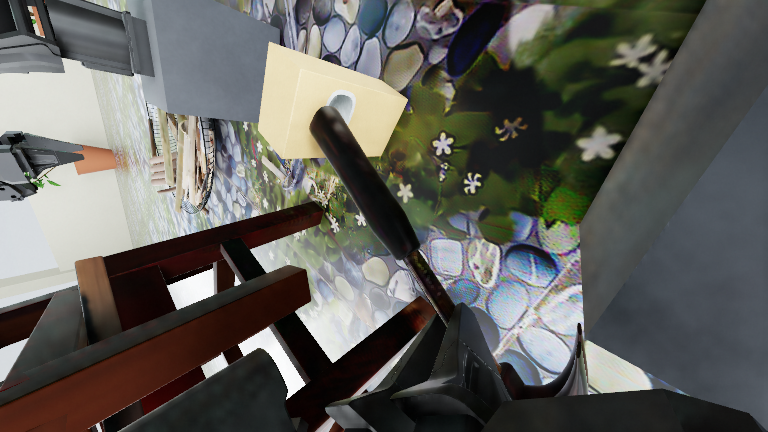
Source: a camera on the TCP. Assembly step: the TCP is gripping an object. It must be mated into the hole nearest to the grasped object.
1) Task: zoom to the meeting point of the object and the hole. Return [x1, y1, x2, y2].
[220, 60, 400, 240]
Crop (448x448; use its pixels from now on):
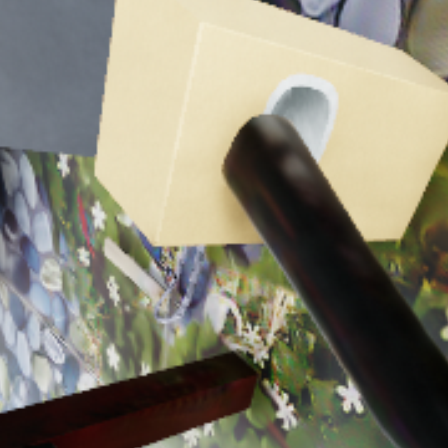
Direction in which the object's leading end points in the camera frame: [-0.52, -0.81, 0.27]
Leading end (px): [255, 149]
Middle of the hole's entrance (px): [295, 133]
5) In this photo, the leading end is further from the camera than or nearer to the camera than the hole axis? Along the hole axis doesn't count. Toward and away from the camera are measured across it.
Nearer
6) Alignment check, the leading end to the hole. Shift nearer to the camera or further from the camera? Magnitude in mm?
12.3 mm further
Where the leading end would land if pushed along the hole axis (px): [250, 143]
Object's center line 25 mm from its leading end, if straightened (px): [300, 191]
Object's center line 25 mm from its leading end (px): [291, 204]
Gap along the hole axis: 3.3 mm
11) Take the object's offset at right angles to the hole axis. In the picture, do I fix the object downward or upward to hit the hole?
Fix it upward in the picture.
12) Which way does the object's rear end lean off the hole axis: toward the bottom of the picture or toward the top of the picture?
Down
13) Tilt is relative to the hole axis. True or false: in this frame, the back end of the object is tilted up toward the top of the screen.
False
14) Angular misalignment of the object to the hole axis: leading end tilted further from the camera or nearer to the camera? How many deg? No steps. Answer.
4° nearer
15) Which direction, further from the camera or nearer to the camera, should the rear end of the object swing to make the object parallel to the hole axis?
Nearer
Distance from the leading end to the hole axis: 17.5 mm
